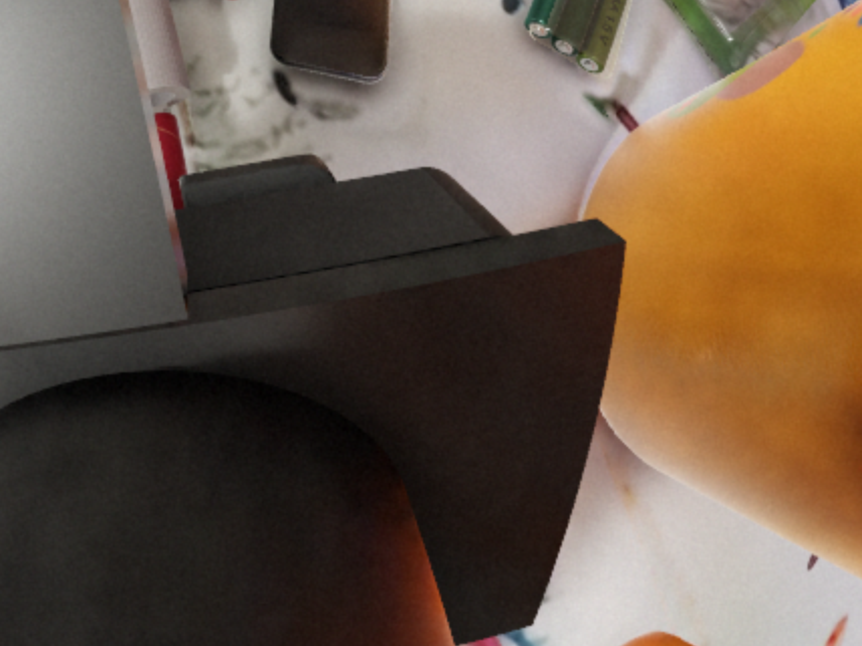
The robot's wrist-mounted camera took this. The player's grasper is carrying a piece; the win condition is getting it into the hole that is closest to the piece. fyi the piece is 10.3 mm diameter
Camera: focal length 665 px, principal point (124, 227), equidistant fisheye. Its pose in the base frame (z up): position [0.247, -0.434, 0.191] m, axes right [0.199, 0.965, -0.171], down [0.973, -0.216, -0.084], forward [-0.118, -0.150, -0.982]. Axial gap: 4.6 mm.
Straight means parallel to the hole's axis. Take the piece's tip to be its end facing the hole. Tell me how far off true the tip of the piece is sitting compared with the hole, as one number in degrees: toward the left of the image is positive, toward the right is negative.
-2°
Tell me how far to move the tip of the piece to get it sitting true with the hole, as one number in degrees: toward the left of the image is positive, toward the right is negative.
2°
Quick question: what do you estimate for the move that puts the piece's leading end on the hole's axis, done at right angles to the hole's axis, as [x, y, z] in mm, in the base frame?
[0.0, 0.0, -0.4]
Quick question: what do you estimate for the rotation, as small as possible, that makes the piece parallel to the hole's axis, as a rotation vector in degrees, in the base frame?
[0, 7, 1]
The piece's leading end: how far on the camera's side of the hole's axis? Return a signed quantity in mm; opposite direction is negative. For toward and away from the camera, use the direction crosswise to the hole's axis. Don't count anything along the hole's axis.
0.4
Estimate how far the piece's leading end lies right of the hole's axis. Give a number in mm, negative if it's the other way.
-0.1
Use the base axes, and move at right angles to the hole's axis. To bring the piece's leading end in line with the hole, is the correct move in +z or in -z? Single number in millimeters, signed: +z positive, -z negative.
-0.4
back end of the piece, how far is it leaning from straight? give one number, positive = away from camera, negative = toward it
-7°
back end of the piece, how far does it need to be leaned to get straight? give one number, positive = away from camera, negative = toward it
+7°
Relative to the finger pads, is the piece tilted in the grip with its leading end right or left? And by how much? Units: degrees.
left, 1°
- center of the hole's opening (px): (153, 100)
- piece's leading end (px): (157, 115)
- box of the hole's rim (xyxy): [132, 92, 175, 107]
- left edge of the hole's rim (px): (132, 105)
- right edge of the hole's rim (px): (175, 95)
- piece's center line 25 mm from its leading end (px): (173, 206)
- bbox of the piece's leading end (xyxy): [138, 107, 175, 123]
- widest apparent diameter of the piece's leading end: 37 px
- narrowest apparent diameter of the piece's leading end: 15 px
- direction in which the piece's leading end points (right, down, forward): [-0.15, -0.96, 0.24]
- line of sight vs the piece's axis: 67°
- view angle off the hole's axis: 73°
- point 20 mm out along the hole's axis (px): (169, 172)
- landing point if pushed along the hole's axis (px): (153, 99)
